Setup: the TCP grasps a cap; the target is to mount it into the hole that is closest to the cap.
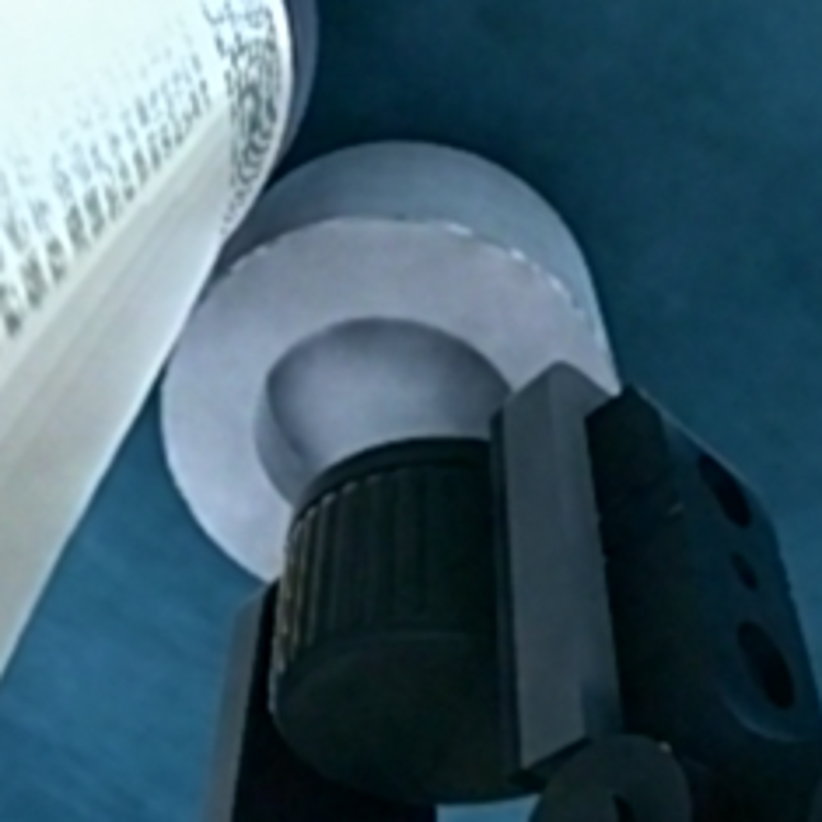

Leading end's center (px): x=449, y=551
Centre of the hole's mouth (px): x=388, y=439
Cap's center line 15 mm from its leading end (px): x=450, y=685
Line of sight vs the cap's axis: 49°
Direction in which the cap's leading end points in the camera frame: [-0.02, -0.70, 0.71]
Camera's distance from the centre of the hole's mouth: 12.8 cm
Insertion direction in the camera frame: [-0.01, -0.54, 0.84]
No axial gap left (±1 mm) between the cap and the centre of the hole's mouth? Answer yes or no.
No
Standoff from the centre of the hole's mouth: 28 mm
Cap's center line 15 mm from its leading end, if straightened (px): x=447, y=660
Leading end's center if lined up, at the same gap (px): x=371, y=589
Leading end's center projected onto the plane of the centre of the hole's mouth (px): x=452, y=405
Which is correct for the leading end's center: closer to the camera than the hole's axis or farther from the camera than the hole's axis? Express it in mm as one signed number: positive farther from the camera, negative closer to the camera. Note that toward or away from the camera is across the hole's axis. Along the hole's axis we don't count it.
-5
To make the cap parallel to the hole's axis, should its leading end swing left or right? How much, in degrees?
Right, 2°
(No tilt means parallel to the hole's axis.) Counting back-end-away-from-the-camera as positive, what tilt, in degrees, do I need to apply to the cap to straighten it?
-12 degrees
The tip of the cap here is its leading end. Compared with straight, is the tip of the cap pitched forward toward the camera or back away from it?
The tip is pitched forward toward the camera.
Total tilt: 12°
